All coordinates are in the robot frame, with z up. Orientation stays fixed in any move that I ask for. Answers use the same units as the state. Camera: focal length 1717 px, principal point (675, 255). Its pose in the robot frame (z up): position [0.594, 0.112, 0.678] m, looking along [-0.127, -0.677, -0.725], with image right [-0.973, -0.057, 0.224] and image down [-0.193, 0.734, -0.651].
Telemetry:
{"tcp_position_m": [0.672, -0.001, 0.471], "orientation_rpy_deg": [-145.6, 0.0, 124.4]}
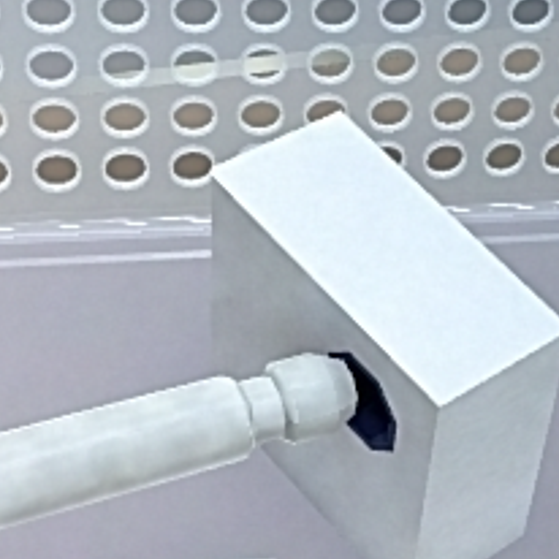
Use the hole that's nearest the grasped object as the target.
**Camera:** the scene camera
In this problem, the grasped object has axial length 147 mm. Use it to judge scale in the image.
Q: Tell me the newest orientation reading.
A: [-145.6, 0.0, 124.4]
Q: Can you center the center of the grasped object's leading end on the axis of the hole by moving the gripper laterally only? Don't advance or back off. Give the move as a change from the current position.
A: [-0.001, 0.001, -0.003]
